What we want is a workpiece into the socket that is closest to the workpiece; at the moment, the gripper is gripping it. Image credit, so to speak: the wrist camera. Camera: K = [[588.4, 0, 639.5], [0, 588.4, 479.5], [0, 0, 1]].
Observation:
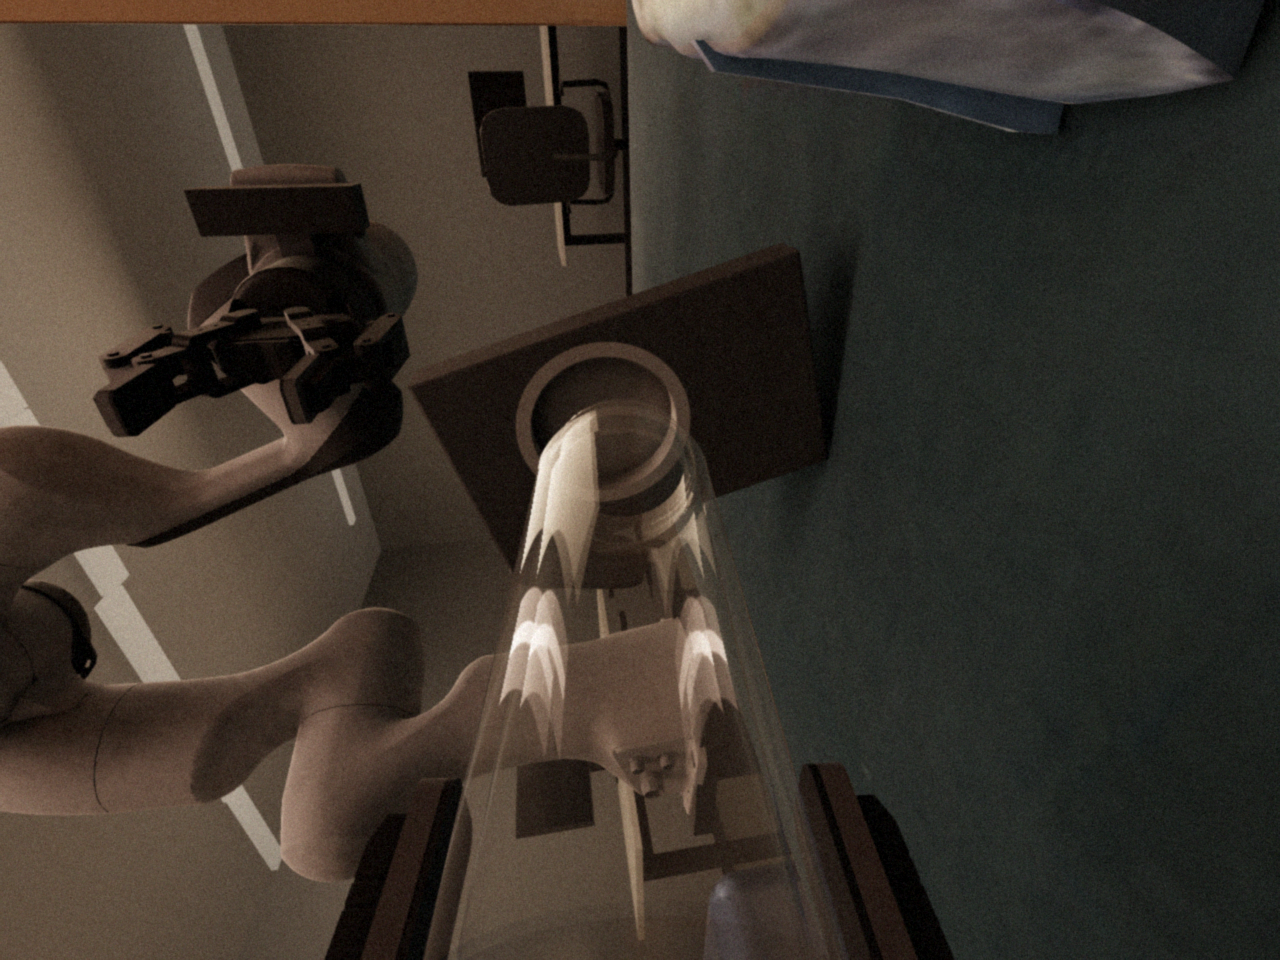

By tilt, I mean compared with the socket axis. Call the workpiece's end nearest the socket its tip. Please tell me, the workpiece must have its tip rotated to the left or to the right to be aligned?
To the left.

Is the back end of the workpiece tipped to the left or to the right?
left

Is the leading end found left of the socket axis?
no
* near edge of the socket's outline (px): [586, 359]
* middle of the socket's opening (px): [604, 427]

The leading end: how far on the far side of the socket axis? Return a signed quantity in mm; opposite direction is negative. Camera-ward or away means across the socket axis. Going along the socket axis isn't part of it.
+15

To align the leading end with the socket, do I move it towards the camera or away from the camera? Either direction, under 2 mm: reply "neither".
towards
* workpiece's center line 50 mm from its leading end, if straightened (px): [641, 531]

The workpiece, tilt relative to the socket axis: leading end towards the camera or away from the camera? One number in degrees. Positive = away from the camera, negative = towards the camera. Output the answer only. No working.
+3

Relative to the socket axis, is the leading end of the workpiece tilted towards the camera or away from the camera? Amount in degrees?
away, 3°
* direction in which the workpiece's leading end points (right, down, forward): [-0.04, -0.49, 0.87]
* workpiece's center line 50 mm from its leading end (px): [623, 530]
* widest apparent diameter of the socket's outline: 146 px
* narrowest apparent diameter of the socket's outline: 132 px
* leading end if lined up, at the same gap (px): [606, 433]
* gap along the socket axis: 5 mm
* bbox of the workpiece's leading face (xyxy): [552, 397, 691, 520]
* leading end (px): [622, 462]
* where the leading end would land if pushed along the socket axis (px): [620, 456]
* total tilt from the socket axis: 7°
